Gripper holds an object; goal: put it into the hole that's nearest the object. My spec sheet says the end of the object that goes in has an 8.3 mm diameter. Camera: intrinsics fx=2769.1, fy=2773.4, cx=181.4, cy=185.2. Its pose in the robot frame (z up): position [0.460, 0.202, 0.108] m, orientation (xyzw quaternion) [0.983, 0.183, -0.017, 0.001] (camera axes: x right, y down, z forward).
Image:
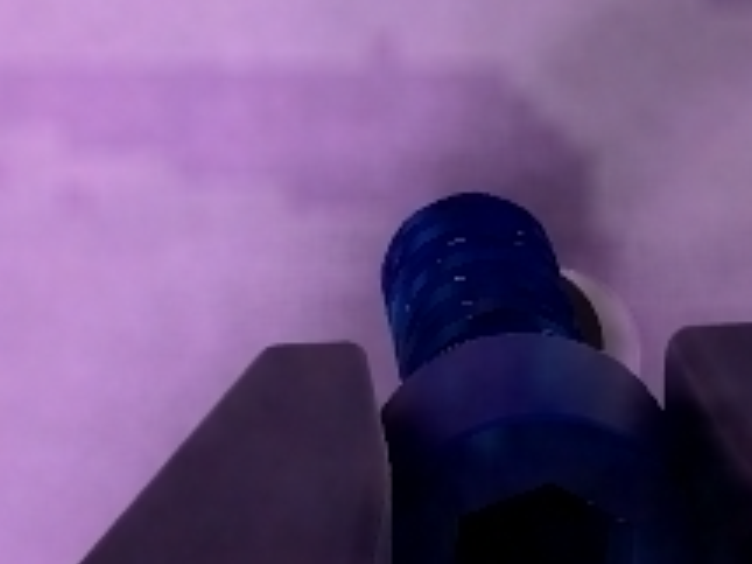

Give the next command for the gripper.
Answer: Tilt the object's rear end 21.9 deg toward the top of the picture, pivoting on its leading end. Move the object 4 mm to the right and 5 mm toward the bottom of the picture. Then guide it straight in.

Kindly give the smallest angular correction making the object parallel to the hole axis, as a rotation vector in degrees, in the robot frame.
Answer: [-20, -9, 0]

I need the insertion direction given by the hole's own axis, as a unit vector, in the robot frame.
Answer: [0.00, 0.00, -1.00]

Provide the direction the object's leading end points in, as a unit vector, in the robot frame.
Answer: [-0.16, 0.34, -0.93]

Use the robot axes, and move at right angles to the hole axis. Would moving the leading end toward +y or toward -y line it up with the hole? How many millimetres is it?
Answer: -y, 3 mm
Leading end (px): (467, 269)
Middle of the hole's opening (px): (544, 362)
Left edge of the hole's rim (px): (450, 362)
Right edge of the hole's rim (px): (638, 362)
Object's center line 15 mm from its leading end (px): (499, 410)
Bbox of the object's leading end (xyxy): [378, 186, 555, 349]
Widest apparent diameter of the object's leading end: 176 px
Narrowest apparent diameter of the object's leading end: 159 px
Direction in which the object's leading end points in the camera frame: [0.00, -0.37, 0.93]
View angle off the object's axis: 24.0 deg
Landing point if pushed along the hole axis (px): (462, 267)
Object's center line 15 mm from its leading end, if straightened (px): (491, 278)
